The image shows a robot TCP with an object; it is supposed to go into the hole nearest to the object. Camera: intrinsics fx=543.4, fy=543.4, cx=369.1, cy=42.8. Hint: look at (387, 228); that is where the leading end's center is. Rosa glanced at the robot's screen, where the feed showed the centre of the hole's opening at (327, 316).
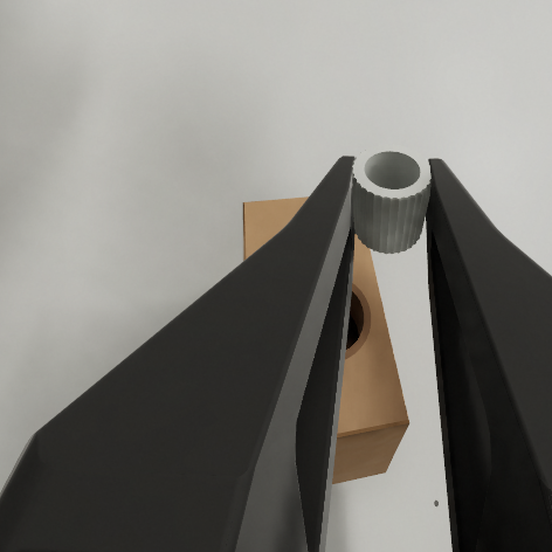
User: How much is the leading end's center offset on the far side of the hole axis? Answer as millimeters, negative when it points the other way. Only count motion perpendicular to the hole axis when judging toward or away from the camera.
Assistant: 9

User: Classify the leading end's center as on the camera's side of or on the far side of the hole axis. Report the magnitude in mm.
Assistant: far side, 9 mm

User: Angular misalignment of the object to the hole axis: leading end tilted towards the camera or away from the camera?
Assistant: towards

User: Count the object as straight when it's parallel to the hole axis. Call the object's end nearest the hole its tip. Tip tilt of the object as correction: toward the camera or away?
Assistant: As correction, the tip should be tilted 8° away from the camera.

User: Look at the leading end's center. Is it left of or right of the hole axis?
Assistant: right

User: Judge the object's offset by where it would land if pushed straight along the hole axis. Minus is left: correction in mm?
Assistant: -8 mm

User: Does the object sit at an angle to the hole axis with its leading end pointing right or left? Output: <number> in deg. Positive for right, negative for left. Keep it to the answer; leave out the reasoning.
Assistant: 7

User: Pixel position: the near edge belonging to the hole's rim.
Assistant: (317, 354)

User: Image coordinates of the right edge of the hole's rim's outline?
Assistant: (363, 325)

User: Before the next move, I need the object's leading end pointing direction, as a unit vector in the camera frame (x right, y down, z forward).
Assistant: [-0.04, 0.88, 0.47]

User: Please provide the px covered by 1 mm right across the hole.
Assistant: 4.5

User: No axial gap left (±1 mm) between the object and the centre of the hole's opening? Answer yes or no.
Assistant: no

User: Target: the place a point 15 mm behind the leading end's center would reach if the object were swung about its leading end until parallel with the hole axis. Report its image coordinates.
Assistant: (399, 183)

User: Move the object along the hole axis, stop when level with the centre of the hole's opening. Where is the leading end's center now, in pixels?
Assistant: (371, 288)
